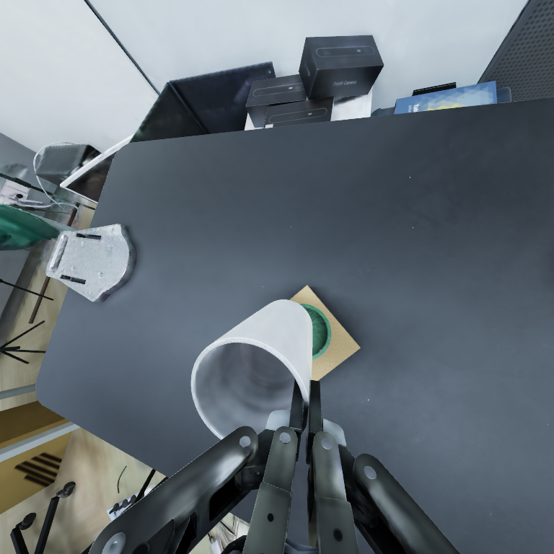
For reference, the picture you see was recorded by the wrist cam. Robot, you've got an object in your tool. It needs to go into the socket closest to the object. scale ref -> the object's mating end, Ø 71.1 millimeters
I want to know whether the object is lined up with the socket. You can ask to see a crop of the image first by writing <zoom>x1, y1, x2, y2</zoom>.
<zoom>180, 260, 380, 460</zoom>
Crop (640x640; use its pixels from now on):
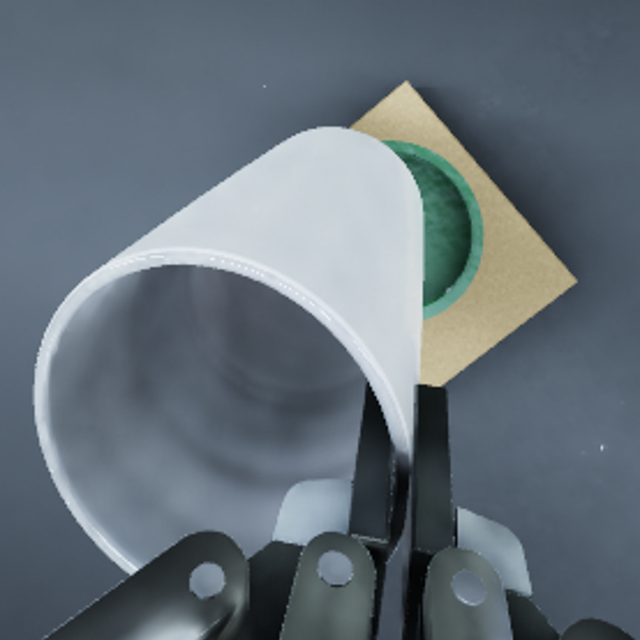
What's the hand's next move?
Swing the object's back end 19.4° toward the top of the picture, pivoting on its leading end. Move the object 15.1 mm to the right and 10.7 mm toward the bottom of the picture. Then guide it straight in.
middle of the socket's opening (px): (391, 229)
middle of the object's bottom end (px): (336, 209)
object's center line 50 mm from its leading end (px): (304, 267)
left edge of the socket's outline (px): (315, 228)
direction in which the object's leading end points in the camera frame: [0.25, -0.14, 0.96]
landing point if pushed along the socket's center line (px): (358, 205)
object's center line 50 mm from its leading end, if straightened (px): (301, 215)
